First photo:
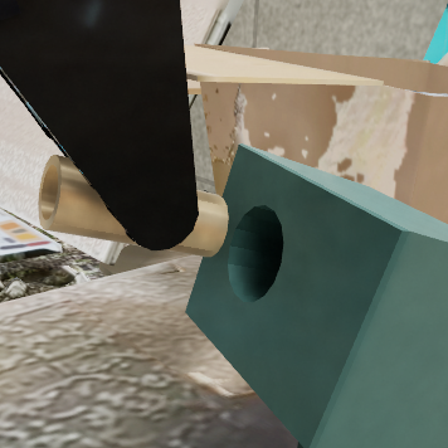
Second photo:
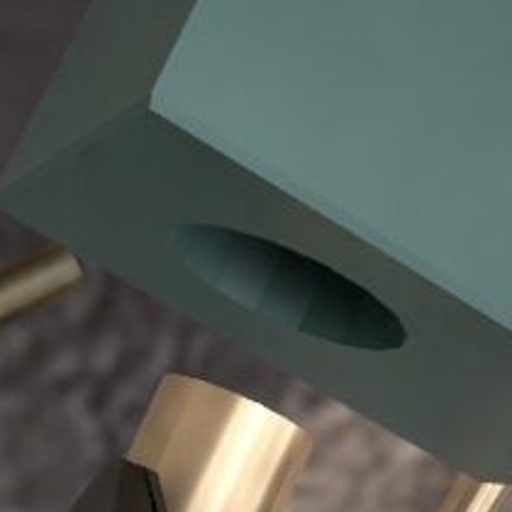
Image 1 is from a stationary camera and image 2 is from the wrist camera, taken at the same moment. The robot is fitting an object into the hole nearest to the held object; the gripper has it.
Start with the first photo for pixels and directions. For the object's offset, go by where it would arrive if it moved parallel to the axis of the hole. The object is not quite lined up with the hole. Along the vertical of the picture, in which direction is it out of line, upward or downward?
Upward
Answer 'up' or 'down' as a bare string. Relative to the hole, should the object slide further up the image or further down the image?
down
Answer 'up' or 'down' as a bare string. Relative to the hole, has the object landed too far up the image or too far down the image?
up
